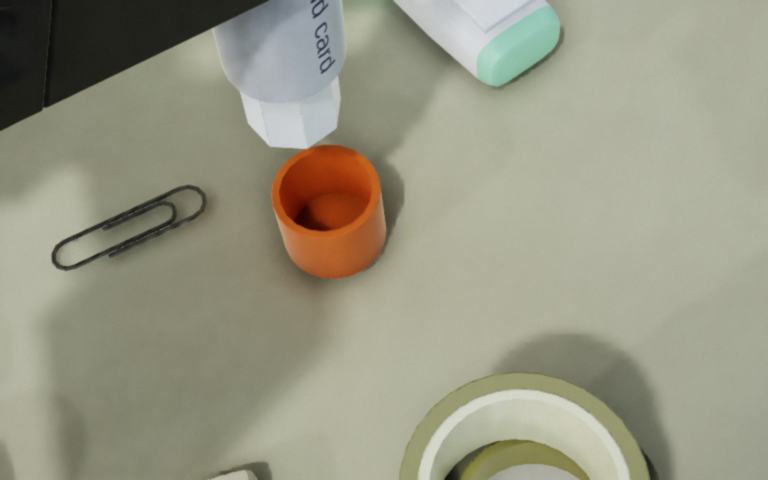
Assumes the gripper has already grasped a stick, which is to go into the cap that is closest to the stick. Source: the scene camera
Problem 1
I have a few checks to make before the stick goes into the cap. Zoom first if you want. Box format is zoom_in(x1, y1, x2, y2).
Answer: zoom_in(170, 0, 550, 380)
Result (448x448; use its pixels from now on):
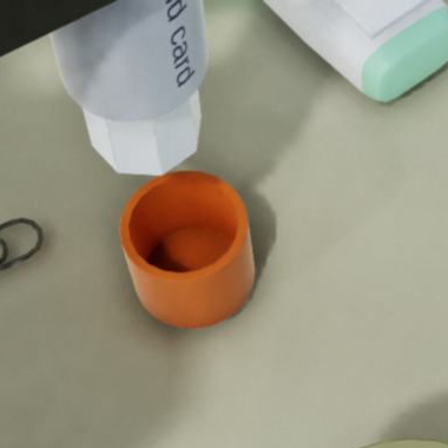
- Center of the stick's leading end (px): [146, 129]
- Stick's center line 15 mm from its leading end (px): [135, 68]
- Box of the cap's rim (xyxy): [128, 178, 238, 272]
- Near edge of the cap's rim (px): [194, 271]
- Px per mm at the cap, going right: 6.0
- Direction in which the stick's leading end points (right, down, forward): [0.03, 0.47, 0.88]
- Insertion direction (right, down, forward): [0.07, 0.47, 0.88]
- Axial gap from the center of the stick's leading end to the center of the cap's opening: 25.4 mm
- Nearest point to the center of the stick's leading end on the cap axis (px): [163, 136]
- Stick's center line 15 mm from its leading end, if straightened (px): [131, 67]
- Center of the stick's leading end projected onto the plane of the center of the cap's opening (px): [168, 217]

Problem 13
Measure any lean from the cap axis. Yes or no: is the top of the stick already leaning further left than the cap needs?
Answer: no

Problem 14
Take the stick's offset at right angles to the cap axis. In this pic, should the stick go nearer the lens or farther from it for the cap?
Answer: Nearer

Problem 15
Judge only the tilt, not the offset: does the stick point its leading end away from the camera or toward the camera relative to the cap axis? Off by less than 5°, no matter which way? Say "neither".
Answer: neither
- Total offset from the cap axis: 2.9 mm
